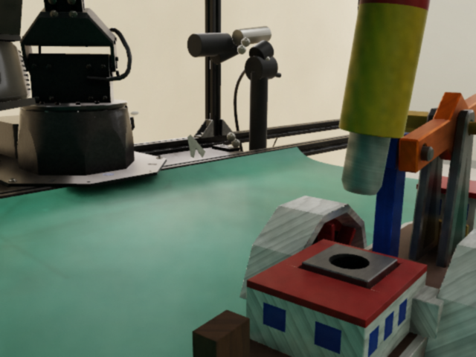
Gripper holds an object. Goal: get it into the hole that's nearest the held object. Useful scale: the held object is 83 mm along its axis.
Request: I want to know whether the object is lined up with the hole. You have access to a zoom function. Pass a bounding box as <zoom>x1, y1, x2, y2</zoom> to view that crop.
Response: <zoom>186, 0, 476, 290</zoom>
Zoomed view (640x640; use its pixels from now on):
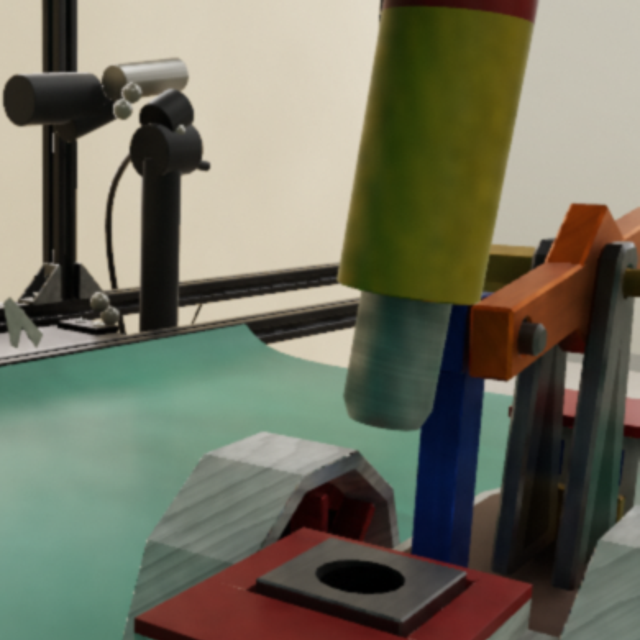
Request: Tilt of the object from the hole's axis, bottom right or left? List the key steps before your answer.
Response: Bottom at (383, 420)
50 mm back along its center line: (441, 101)
If it were straight, that would be at (405, 99)
The difference has a component of 36.4 px right
At about 6.87 px/mm, that's 36.4 / 6.87 = 5.3 mm
Its rear end leans asin(5.3 / 50) = 6° that way, so its bottom points left
Answer: left
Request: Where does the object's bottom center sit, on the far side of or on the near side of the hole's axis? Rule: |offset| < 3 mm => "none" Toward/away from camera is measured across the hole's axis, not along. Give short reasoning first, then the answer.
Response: Bottom at (383, 420), hole at (359, 576)
Gap along the axis ≈ 27.0 mm
Pushed straight in, it lands at (373, 578)
Its miss has a component of 0.3 px to the near side
Scale that way ≈ 2.24 px/mm
Offset = 0.3 / 2.24 = 0.1 mm
Answer: none
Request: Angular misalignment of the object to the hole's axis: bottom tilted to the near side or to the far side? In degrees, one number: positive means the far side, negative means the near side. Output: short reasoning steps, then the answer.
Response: If it were straight, the object would be seen about 76° from end-on
It's seen about 78° from end-on
Its rear end leans 78 - 76 = 2° to the far side, so its bottom points to the near side
Answer: -2
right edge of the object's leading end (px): (424, 427)
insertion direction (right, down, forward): [-0.01, 0.97, 0.23]
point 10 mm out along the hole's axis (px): (363, 519)
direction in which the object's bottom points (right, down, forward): [-0.12, 0.97, 0.22]
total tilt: 6 degrees
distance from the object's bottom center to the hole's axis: 2.2 mm
